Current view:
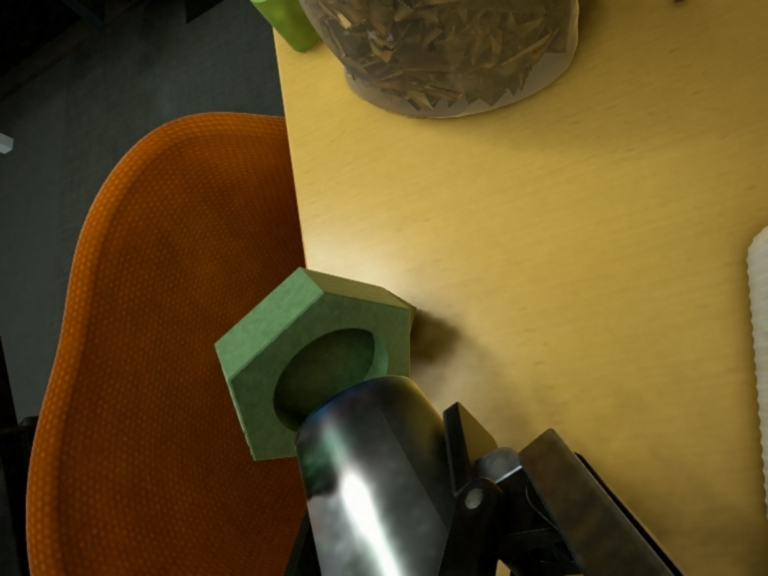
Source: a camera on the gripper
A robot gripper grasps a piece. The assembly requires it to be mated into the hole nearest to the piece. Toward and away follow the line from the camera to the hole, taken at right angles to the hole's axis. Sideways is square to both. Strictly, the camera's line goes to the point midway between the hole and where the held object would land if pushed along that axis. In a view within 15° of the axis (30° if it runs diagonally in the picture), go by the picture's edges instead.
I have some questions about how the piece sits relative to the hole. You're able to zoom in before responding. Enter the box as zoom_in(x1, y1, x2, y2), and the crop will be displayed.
zoom_in(190, 136, 630, 576)
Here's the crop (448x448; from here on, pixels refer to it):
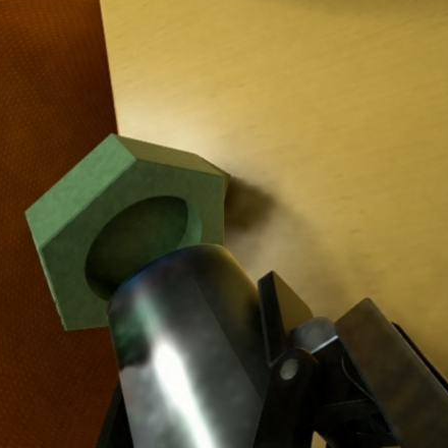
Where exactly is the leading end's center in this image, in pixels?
(170, 284)
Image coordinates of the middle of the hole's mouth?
(148, 251)
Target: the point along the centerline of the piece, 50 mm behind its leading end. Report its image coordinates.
(233, 418)
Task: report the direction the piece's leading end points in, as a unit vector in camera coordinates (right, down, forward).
[-0.44, -0.65, 0.62]
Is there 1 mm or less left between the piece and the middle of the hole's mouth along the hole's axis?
no
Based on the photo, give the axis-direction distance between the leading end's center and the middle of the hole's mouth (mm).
21.3 mm
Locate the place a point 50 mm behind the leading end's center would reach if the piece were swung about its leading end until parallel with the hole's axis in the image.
(249, 393)
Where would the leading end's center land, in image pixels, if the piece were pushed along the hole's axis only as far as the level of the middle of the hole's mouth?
(147, 251)
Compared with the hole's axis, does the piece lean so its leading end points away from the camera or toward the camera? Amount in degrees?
toward, 13°
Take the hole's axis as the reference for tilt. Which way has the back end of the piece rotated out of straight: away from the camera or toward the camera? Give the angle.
Away from the camera, 13°
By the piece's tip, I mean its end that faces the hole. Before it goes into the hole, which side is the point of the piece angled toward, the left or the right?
It's angled toward the right.
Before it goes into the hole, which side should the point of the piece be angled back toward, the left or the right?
It should be angled back toward the left.
